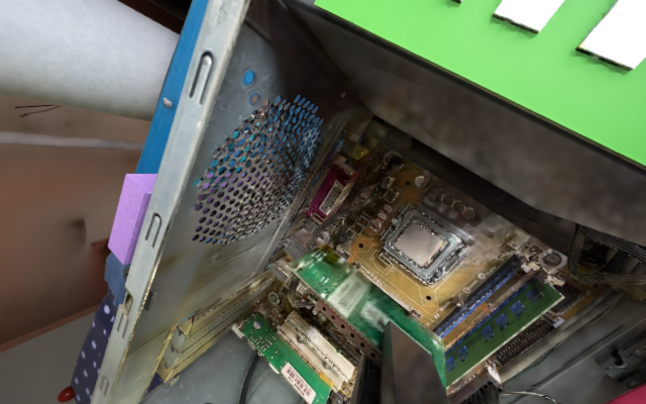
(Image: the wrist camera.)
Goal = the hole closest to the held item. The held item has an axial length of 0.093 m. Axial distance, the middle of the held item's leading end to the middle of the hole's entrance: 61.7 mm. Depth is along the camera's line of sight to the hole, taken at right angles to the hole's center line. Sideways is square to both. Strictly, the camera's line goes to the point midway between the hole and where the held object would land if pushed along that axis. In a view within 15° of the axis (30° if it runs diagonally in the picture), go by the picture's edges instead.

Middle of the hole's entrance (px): (239, 205)
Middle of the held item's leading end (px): (305, 257)
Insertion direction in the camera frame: [-0.77, -0.58, 0.26]
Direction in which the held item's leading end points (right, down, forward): [-0.76, -0.56, 0.33]
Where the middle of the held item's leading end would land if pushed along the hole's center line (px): (241, 201)

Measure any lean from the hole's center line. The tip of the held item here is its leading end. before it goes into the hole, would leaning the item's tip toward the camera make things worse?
no

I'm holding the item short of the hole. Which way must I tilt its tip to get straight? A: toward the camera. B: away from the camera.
A
